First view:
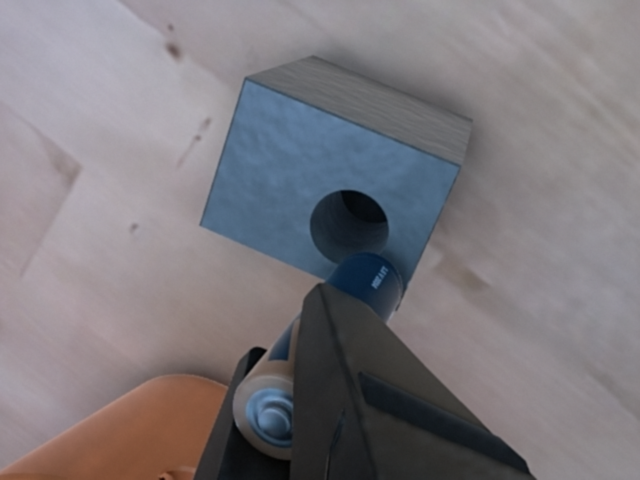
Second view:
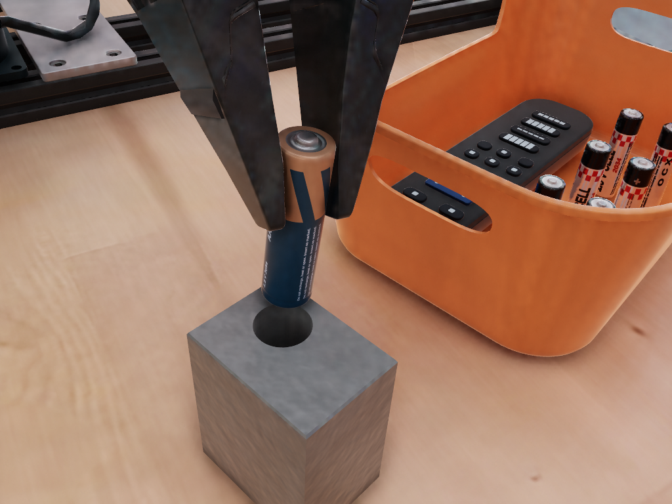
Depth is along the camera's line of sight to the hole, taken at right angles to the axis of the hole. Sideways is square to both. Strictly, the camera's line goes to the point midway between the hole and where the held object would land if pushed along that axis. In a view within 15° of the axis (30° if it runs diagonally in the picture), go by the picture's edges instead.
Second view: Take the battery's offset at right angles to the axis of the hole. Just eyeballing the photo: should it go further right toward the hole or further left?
It should go further left.

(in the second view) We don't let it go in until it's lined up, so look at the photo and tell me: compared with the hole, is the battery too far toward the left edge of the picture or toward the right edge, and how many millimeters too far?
Toward the right edge, 1 mm

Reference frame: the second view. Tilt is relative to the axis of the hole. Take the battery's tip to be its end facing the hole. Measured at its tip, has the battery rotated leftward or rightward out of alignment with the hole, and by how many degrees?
Leftward, 5°

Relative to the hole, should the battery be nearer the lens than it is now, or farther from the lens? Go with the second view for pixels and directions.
Nearer
